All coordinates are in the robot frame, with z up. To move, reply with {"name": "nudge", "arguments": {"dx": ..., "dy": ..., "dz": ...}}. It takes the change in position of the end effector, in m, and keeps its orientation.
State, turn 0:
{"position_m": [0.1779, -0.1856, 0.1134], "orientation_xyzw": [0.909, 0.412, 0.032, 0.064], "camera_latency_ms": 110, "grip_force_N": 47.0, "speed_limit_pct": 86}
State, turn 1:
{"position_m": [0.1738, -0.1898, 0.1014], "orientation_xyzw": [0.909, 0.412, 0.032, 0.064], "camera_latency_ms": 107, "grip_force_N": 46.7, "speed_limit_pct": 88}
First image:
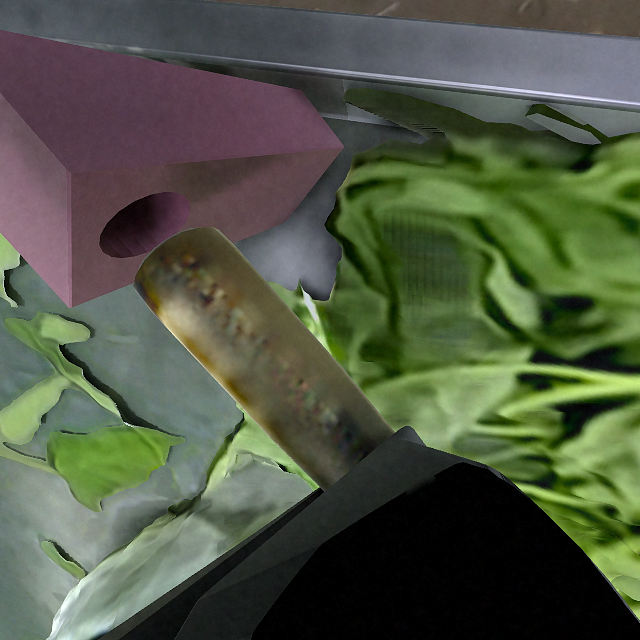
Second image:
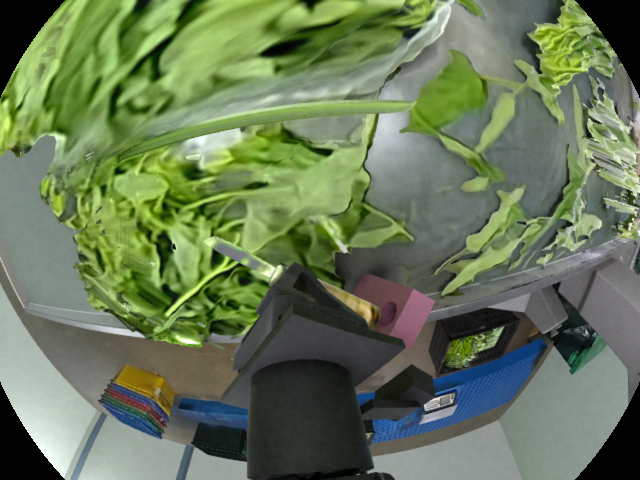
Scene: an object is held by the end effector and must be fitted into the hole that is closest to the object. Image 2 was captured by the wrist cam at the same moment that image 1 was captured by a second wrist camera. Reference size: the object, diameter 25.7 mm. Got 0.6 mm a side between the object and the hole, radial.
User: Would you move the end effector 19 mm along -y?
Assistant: {"name": "nudge", "arguments": {"dx": 0.0000, "dy": -0.0190, "dz": 0.0000}}
